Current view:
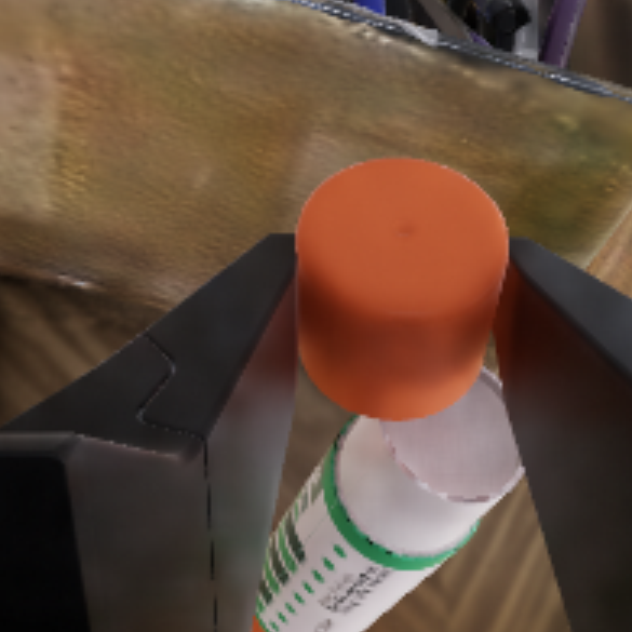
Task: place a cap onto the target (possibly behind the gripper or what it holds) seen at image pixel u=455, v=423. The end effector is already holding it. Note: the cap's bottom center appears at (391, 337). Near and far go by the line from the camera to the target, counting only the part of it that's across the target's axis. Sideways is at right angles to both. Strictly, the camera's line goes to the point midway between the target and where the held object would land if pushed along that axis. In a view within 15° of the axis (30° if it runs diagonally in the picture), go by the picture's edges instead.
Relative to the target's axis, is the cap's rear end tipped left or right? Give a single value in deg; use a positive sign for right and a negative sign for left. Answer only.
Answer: -14
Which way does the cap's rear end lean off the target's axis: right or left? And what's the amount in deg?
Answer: 14 deg left
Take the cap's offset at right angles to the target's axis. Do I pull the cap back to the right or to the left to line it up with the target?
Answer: right
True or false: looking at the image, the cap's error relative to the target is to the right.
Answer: False
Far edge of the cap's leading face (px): (438, 275)
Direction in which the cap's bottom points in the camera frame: [-0.03, 0.67, 0.75]
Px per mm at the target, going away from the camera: 5.9
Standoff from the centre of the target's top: 7.3 mm
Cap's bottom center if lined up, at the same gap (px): (475, 400)
